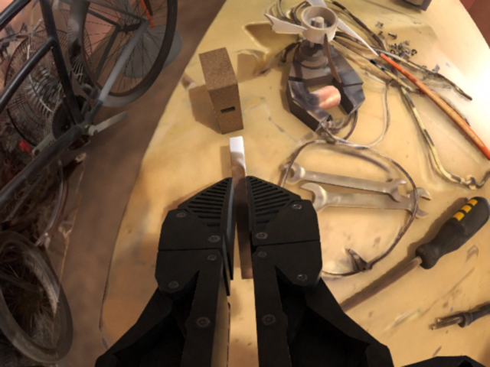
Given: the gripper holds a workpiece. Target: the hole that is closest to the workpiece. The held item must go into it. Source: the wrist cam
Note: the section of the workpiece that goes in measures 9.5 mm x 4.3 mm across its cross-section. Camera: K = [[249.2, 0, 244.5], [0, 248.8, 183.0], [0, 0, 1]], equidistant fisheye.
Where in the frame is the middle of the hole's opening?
[227, 110]
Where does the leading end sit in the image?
[235, 138]
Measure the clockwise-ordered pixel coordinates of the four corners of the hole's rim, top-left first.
[219, 110], [234, 106], [235, 110], [221, 114]
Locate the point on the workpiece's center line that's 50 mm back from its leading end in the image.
[242, 208]
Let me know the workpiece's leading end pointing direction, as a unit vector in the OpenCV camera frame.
[-0.09, -0.97, 0.24]
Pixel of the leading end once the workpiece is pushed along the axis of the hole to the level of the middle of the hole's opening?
[229, 114]
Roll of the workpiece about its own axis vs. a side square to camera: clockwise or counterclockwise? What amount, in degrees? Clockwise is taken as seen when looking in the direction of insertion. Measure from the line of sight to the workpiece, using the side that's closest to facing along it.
Can't tell exactly from this view: probably between 8° clockwise and 27° counterclockwise. A closer look or another angle would help.
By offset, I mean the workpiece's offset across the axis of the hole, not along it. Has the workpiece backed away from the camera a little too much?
Yes
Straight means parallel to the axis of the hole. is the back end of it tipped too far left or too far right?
left
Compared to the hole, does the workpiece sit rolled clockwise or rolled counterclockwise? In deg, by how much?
Unclear from this view: somewhere between 1° counterclockwise and 36° counterclockwise. I'd look again from closer, or from another side.
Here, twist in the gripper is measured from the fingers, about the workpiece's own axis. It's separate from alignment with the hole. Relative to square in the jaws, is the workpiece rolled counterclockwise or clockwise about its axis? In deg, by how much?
Unclear from this view: probably between 12° clockwise and 23° counterclockwise. I'd look again from closer, or from another side.
